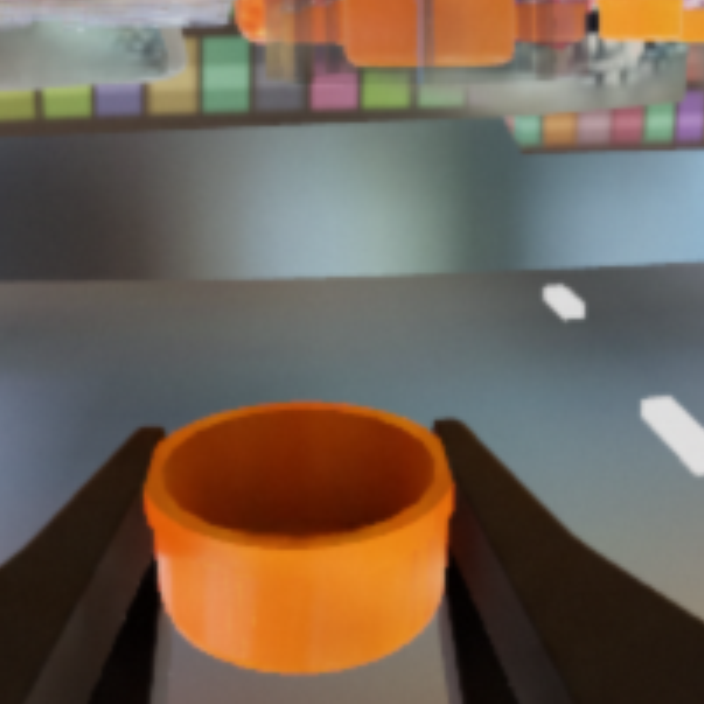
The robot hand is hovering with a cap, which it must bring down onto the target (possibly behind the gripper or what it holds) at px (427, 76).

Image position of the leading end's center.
(298, 466)
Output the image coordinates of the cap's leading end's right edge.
(454, 463)
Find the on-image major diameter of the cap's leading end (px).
313 px
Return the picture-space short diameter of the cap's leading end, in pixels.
148 px
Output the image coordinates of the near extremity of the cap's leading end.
(289, 550)
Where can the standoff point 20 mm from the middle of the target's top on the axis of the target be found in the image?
(428, 317)
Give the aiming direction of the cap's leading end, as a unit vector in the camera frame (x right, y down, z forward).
[-0.02, -0.98, -0.19]
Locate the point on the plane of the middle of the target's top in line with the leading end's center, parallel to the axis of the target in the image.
(288, 73)
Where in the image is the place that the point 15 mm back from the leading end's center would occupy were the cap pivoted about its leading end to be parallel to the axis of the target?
(302, 591)
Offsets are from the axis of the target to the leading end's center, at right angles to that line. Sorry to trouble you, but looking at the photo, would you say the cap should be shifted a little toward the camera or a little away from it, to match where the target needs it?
toward
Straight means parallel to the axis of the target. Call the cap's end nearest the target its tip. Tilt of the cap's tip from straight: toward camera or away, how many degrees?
Toward, 4°
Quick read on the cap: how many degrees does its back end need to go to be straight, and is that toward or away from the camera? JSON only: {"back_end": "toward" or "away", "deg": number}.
{"back_end": "toward", "deg": 4}
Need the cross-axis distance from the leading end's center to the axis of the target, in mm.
17.6 mm
